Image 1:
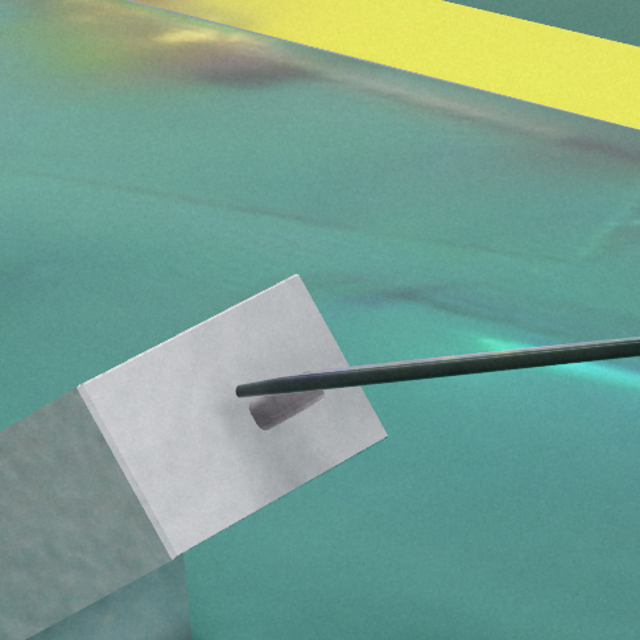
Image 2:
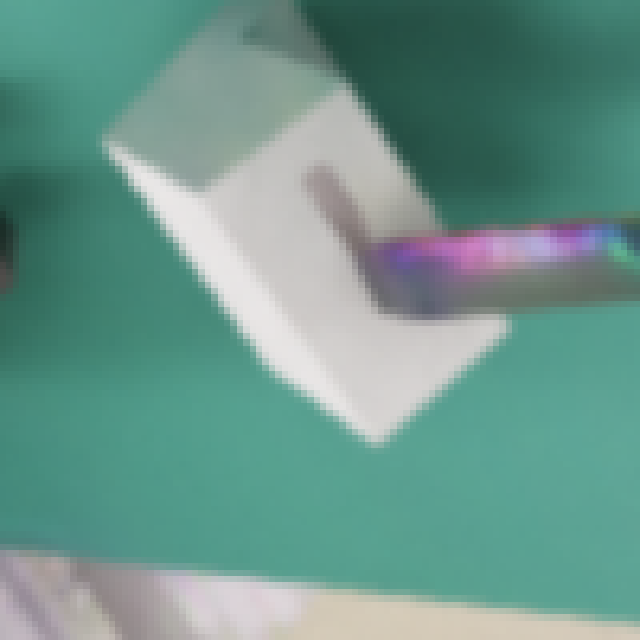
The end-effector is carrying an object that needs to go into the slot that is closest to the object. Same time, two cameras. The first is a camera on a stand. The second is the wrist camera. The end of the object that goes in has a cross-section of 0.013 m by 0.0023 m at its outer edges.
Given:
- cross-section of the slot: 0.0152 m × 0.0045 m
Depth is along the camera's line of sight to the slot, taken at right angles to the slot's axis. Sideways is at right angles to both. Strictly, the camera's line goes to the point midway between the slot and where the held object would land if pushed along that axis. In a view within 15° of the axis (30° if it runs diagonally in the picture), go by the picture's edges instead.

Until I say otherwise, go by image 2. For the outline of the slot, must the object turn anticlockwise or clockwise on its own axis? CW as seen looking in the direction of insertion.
anticlockwise
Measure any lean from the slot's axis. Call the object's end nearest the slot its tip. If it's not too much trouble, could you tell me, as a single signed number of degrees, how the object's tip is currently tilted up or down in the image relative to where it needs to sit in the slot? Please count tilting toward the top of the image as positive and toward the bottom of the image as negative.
-20°
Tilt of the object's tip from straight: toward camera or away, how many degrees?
Toward, 3°
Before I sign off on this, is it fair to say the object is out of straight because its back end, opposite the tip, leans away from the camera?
Yes
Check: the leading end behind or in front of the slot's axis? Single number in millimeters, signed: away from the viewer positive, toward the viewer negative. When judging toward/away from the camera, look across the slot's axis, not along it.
+7.8
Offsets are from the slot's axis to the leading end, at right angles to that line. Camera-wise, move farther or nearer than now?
Nearer
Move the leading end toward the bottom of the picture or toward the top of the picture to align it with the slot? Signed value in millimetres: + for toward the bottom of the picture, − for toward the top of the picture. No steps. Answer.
-6.9
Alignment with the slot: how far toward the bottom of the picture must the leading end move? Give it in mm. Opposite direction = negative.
-6.9
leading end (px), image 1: [256, 388]
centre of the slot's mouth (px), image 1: [286, 400]
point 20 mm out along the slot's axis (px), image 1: [386, 344]
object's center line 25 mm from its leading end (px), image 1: [415, 371]
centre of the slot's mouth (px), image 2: [339, 209]
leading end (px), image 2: [370, 283]
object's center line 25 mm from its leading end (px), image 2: [481, 272]
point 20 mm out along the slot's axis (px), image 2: [396, 239]
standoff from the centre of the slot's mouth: 5.1 mm
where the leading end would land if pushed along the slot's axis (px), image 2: [356, 274]
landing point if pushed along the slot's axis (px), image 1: [231, 402]
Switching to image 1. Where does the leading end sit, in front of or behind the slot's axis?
in front
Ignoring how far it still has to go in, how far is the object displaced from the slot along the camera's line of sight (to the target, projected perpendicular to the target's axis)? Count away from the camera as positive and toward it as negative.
-9.8 mm
